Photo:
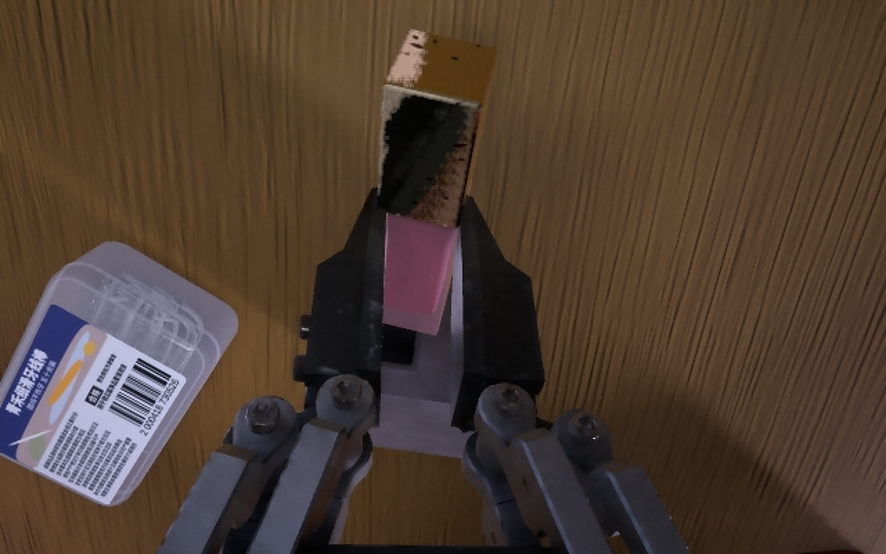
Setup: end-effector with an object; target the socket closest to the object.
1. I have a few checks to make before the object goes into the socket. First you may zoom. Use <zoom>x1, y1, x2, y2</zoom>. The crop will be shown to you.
<zoom>170, 80, 510, 420</zoom>
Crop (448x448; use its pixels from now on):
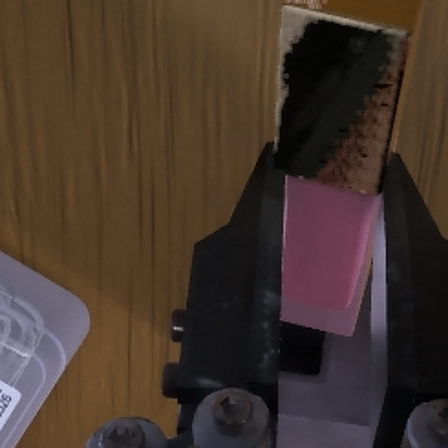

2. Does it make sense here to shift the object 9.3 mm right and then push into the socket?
Not yet. That move goes the wrong way. Roll the object 6° counterclockwise, as seen from its tail end. Shift the object 9.3 mm left. Then slide it straight in.

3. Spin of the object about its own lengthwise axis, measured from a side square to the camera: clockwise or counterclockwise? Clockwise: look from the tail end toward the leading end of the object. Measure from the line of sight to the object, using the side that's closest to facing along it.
Clockwise

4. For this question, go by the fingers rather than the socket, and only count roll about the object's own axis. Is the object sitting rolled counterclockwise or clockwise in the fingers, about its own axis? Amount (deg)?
Clockwise, 13°

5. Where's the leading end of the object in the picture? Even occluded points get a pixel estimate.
[319, 291]

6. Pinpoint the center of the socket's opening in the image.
[276, 323]

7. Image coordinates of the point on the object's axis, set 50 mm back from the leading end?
[341, 128]

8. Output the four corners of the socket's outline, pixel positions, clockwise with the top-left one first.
[237, 274], [332, 288], [319, 376], [216, 362]

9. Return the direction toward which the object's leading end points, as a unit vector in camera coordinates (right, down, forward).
[-0.12, 0.61, 0.78]

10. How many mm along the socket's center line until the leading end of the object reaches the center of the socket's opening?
15.7 mm

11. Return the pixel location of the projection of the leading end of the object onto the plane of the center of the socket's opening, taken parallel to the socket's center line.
[314, 328]

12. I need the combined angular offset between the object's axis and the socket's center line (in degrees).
1°
